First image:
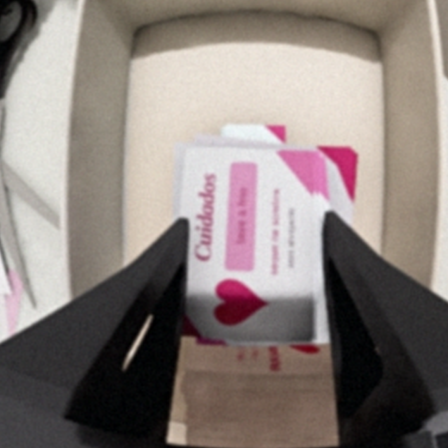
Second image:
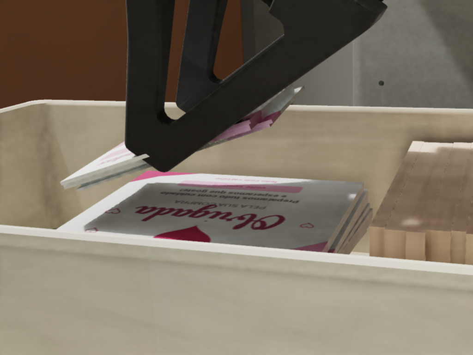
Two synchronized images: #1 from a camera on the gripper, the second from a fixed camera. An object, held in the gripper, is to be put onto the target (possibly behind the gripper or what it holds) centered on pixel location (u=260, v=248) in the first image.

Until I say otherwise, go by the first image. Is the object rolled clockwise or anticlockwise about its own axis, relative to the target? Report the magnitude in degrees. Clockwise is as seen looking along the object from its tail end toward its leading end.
Anticlockwise, 0.3°
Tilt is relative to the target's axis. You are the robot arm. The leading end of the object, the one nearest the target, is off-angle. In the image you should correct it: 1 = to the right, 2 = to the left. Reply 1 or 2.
2
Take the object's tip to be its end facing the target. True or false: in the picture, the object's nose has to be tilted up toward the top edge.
True
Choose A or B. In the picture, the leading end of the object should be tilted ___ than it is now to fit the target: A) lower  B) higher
B
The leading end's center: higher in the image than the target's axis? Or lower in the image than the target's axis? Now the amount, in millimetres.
Higher, 5.7 mm
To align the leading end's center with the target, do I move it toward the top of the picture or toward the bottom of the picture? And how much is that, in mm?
Down, 5.7 mm
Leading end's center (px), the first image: [264, 248]
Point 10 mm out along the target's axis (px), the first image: [260, 255]
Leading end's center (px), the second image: [196, 139]
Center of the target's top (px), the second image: [216, 206]
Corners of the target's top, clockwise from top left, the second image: [43, 237], [146, 169], [364, 181], [316, 261]
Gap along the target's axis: 21.8 mm
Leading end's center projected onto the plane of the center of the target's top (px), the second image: [200, 204]
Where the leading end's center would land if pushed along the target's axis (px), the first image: [263, 234]
